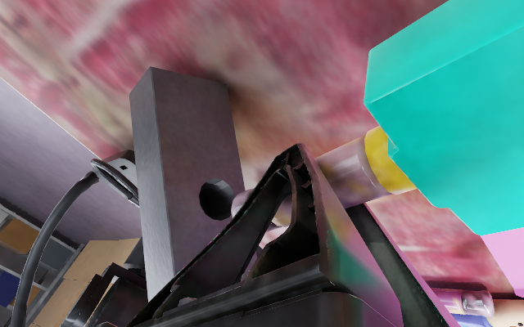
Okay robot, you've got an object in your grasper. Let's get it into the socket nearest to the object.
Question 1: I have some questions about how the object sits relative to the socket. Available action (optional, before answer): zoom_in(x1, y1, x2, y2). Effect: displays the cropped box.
zoom_in(140, 37, 430, 327)
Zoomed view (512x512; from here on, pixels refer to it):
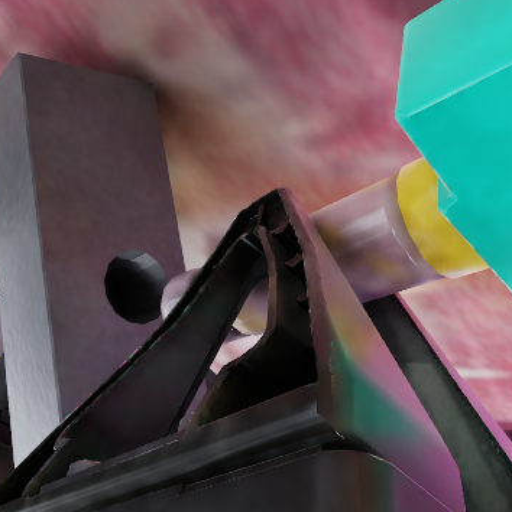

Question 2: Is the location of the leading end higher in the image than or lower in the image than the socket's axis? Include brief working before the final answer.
Leading end at (190, 314), socket at (137, 286)
Gap along the axis ≈ 25.9 mm
Pushed straight in, it lands at (135, 330)
Its miss has a component of 40.6 px toward the bottom of the picture
Scale that way ≈ 3.4 px/mm
Offset = 40.6 / 3.4 = 11.9 mm
Answer: Lower

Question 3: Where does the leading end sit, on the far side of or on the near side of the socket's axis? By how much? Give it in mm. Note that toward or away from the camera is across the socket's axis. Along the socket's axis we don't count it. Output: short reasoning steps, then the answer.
Leading end at (190, 314), socket at (137, 286)
Gap along the axis ≈ 25.9 mm
Pushed straight in, it lands at (135, 330)
Its miss has a component of 15.8 px to the near side
Scale that way ≈ 2.85 px/mm
Offset = 15.8 / 2.85 = 5.5 mm
Answer: Near side, 5.5 mm

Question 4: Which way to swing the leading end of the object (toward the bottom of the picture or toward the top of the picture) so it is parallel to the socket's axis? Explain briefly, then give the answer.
Leading end at (190, 314)
50 mm back along its center line: (349, 251)
If it were straight, that would be at (348, 267)
The difference has a component of 13.5 px toward the top of the picture
At about 5.17 px/mm, that's 13.5 / 5.17 = 2.6 mm
Its tail end leans asin(2.6 / 50) = 3° that way, so its leading end points toward the bottom of the picture
Answer: Up

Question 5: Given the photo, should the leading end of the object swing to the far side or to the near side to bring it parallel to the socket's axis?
Far side

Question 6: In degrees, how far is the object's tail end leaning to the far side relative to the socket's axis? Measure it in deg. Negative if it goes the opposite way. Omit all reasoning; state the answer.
+3
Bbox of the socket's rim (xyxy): [104, 249, 168, 324]
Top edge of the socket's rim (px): (126, 250)
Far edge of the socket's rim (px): (166, 277)
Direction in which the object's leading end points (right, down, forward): [-0.66, 0.35, 0.66]
